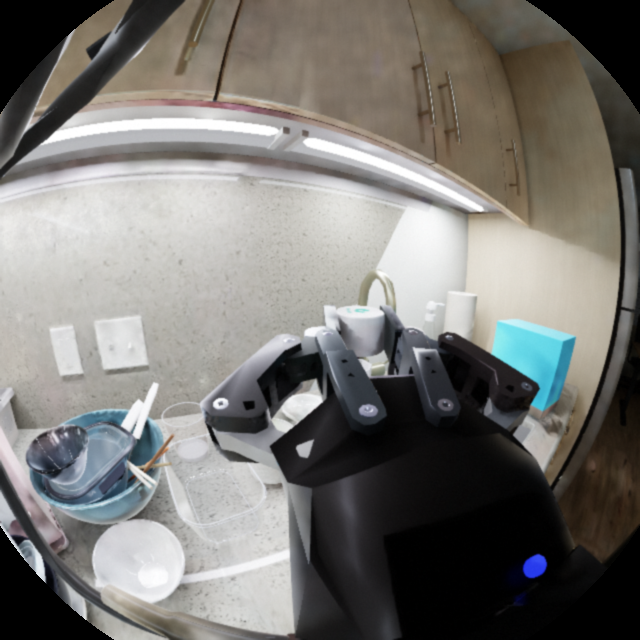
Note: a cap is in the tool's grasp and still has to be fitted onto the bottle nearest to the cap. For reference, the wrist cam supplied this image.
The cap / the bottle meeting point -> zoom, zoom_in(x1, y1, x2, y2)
zoom_in(280, 280, 420, 420)
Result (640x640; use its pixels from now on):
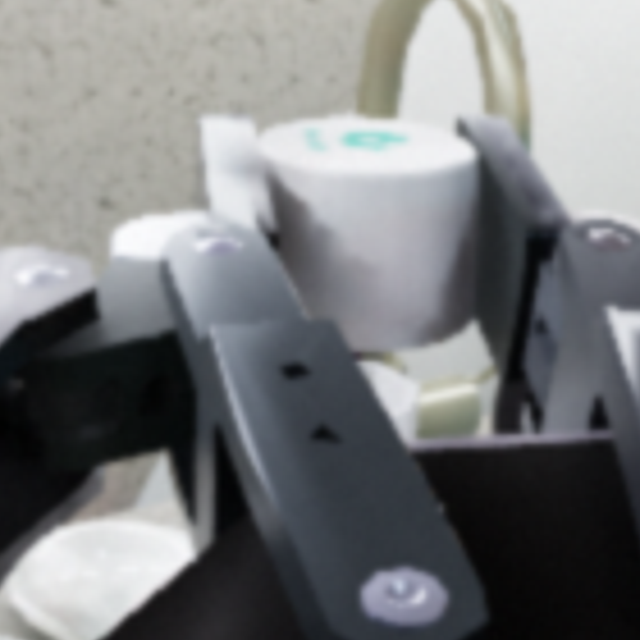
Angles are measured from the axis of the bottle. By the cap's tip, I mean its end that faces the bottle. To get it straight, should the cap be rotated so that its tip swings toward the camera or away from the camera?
Toward the camera
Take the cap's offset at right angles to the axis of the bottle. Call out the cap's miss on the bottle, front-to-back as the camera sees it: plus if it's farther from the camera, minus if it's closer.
-11.1 mm
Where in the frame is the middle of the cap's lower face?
[358, 305]
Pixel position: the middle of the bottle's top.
[332, 388]
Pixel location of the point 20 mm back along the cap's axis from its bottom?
[366, 166]
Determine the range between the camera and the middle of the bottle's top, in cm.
18.3 cm
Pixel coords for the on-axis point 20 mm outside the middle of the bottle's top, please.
[340, 262]
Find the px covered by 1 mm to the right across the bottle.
6.6
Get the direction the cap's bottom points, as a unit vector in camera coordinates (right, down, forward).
[-0.01, 0.96, 0.29]
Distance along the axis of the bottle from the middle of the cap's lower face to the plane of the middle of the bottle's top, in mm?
17.2 mm
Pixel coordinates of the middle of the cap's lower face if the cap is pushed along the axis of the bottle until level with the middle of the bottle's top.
[350, 418]
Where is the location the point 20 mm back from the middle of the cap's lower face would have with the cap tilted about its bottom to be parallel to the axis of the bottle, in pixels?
[366, 163]
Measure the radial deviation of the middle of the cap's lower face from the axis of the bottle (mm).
11.4 mm
